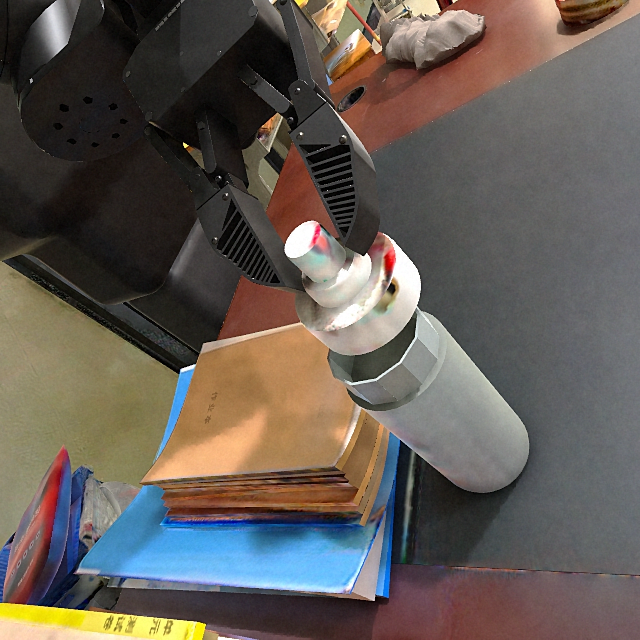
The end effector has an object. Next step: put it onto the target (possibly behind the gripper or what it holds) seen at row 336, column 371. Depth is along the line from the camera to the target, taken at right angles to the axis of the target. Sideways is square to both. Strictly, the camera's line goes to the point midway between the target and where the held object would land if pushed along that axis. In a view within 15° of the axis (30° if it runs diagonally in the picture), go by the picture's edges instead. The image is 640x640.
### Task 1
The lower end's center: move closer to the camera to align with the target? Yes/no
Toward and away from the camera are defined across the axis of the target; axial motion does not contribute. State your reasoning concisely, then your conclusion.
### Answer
Lower end at x=366, y=301, target at x=371, y=336
Gap along the axis ≈ 6.8 mm
Pushed straight on, it lands at x=373, y=309
Its miss has a component of 18.6 px farther from the camera
Scale that way ≈ 1.24 px/mm
Offset = 18.6 / 1.24 = 15.0 mm
=> Yes
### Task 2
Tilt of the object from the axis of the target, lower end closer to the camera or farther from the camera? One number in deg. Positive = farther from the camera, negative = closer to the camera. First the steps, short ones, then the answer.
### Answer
If it were straight, the object would be seen about 53° from end-on
It's seen about 46° from end-on
Its upper end leans 53 - 46 = 7° closer to the camera, so its lower end points farther from the camera
=> +7
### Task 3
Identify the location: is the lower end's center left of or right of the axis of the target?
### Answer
Right
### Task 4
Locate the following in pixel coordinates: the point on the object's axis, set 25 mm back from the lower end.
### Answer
x=339, y=275
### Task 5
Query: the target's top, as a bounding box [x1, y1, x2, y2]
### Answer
[328, 293, 419, 385]
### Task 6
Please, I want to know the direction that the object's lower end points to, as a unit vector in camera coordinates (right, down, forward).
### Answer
[0.58, 0.48, 0.66]
